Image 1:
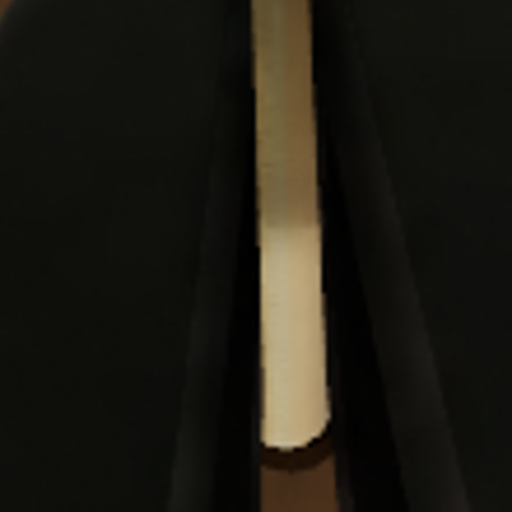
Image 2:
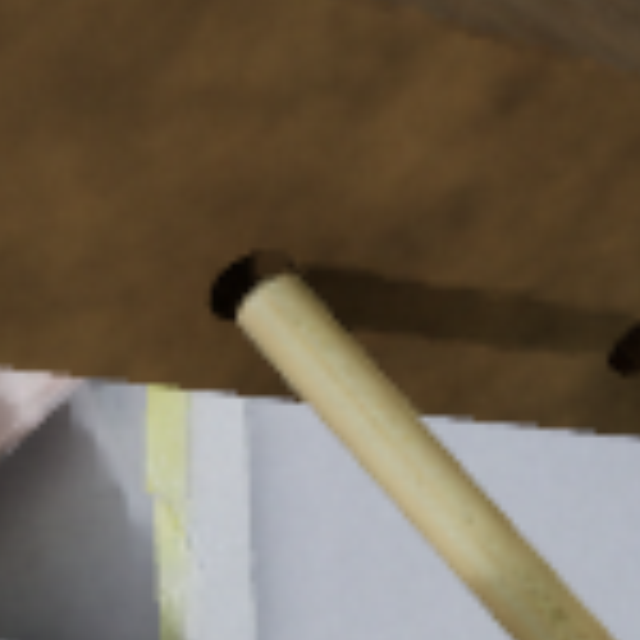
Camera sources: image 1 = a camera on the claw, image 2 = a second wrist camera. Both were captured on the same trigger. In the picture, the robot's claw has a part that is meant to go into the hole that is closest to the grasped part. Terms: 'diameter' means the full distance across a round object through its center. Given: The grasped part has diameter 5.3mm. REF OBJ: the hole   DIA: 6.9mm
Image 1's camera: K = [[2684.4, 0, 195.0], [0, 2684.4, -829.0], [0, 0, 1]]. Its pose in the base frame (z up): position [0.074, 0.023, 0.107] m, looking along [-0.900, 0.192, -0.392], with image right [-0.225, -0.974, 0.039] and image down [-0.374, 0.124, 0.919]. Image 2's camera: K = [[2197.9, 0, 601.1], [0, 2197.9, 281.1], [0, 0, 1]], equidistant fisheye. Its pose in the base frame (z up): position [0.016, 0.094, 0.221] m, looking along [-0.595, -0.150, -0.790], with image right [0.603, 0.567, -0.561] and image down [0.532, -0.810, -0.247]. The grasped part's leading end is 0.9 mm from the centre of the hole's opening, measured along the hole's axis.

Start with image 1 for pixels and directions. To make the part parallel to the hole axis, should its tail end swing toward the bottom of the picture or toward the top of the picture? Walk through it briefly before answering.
Leading end at [285, 403]
30 mm back along its center line: [279, 144]
If it were straight, that would be at [278, 423]
The difference has a component of 279.4 px toward the top of the picture
At about 22.54 px/mm, that's 279.4 / 22.54 = 12.4 mm
Its tail end leans asin(12.4 / 30) = 24° that way, so its leading end points toward the bottom of the picture
So: down
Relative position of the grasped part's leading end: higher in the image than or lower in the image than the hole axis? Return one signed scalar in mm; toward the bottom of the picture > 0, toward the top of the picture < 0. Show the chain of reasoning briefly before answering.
Leading end at [285, 403], hole at [290, 405]
Gap along the axis ≈ 0.9 mm
Pushed straight in, it lands at [285, 403]
Its miss has a component of 2.1 px toward the top of the picture
Scale that way ≈ 19.22 px/mm
Offset = 2.1 / 19.22 = 0.1 mm
So: -0.1
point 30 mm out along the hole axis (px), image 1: [284, 425]
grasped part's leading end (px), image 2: [261, 292]
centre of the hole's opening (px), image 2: [253, 286]
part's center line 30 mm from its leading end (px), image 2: [539, 611]
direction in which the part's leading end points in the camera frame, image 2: [-0.66, -0.73, 0.18]
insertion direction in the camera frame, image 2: [-0.49, -0.67, 0.56]
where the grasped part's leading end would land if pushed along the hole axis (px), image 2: [256, 284]
